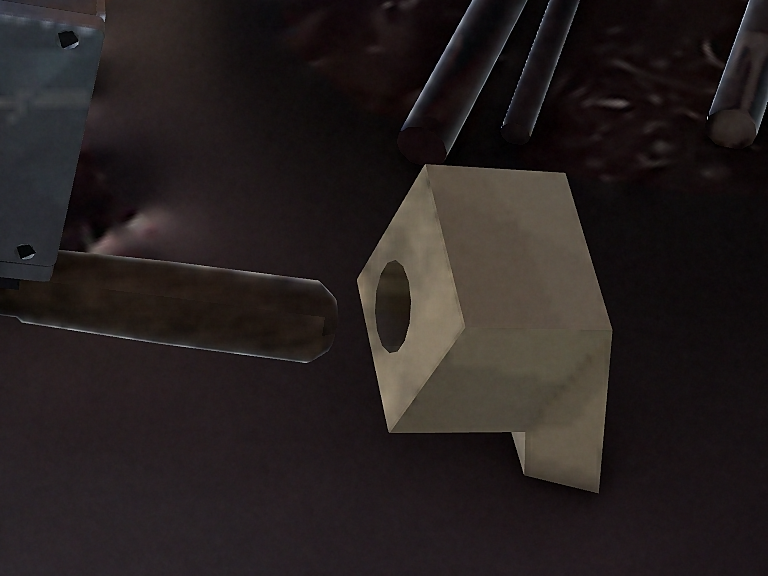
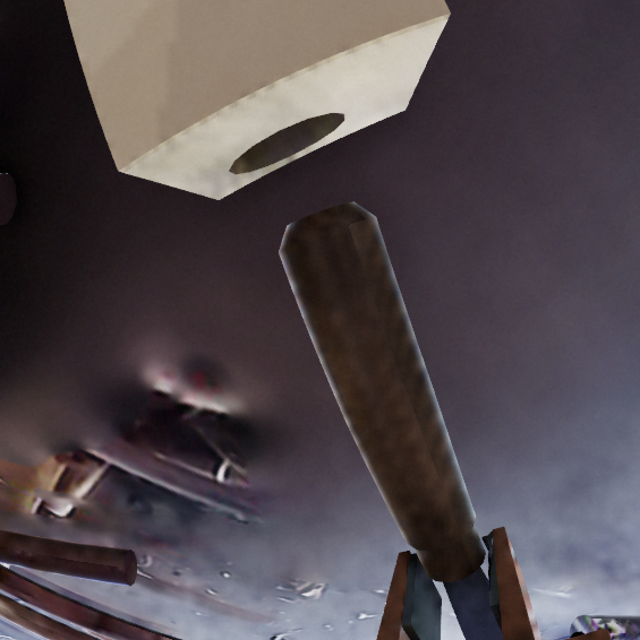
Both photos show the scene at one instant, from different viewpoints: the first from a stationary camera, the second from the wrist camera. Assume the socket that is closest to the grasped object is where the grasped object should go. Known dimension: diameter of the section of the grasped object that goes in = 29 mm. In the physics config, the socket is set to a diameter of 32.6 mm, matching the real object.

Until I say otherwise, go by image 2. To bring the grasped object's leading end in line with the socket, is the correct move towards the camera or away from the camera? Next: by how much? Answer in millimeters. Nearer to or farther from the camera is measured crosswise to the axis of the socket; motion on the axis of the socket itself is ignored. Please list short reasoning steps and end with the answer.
Image 2: leading end at (320, 214), socket at (287, 143)
Image 1: leading end at (328, 323), socket at (392, 306)
Let g be the gap along the axis, d the offset away from image 2's camera, and s the offset to the right in image 2
s ≈ 0.2 mm
In image 2 it looks 21.8 mm out along the axis: 0.97 g + 0.22 d = 21.8
In image 1 it looks 6.6 mm across the axis (down is positive): 0.51 d + 0.86 s = 6.6
Solving: g = 19.6 mm, d = 12.6 mm
Answer: Towards, 12.6 mm
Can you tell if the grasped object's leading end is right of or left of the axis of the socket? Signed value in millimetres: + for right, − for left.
0.2
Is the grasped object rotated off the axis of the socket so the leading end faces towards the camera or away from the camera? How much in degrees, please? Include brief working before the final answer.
If it were straight, the grasped object would be seen about 86° from end-on
It's seen about 86° from end-on
Its tail end leans 86 - 86 = 0°
Answer: 0°
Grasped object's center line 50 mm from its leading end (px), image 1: (188, 305)
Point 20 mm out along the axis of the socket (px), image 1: (338, 305)
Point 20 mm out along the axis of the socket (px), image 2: (319, 212)
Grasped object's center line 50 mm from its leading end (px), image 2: (379, 378)
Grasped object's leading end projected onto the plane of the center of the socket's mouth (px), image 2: (292, 152)
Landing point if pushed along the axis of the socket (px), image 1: (380, 324)
